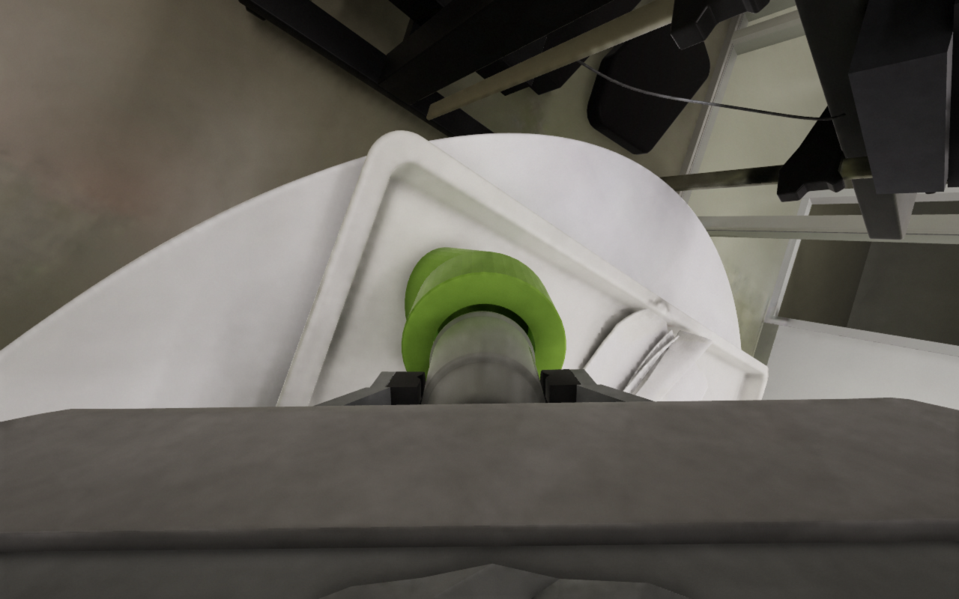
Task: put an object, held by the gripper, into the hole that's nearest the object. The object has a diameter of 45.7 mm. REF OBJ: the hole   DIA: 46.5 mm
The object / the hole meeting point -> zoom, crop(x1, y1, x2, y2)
crop(380, 250, 610, 480)
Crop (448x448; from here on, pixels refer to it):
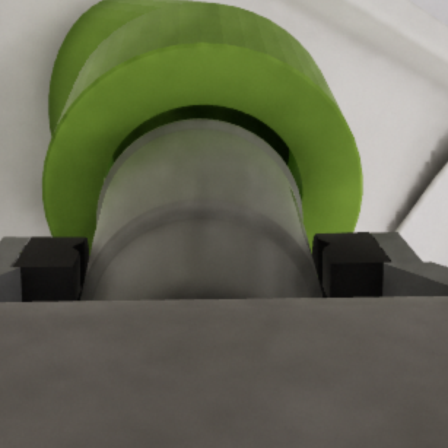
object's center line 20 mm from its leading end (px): (200, 250)
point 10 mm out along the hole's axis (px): (203, 219)
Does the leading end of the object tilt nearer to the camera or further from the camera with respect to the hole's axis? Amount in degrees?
11.8° further
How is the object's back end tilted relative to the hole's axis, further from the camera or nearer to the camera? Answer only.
nearer
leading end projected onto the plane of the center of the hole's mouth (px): (199, 202)
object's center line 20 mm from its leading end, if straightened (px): (201, 268)
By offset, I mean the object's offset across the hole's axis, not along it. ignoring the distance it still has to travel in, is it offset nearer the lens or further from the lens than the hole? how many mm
further from the lens, 1 mm
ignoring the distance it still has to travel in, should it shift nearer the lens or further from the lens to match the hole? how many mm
nearer the lens, 1 mm
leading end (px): (199, 217)
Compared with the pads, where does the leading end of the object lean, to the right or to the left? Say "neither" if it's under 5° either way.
neither
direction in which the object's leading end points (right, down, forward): [0.00, -0.16, 0.99]
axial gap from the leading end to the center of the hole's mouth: 7 mm
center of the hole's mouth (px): (202, 197)
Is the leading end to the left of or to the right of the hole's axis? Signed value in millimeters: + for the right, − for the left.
-1
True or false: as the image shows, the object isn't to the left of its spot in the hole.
False
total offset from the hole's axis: 2 mm
